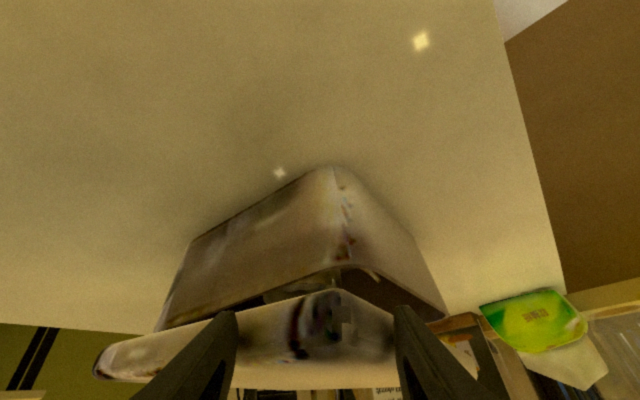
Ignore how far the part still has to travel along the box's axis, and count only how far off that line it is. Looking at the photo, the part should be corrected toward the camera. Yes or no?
No
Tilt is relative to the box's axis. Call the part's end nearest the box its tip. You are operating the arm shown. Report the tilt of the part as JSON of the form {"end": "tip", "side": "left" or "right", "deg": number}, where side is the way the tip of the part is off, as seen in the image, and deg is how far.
{"end": "tip", "side": "right", "deg": 5}
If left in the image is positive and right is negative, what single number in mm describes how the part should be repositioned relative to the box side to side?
-10.5 mm
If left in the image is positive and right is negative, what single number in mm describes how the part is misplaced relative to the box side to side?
+10.5 mm
